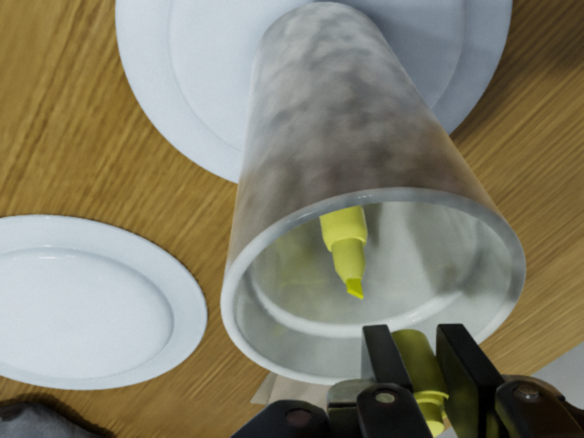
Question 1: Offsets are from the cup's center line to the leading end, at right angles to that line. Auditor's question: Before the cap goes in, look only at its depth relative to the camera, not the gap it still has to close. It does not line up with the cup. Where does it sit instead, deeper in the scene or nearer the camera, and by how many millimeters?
Deeper in the scene, 8 mm
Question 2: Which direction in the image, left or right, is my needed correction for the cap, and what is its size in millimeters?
Left, 6 mm
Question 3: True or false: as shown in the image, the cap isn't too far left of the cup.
True
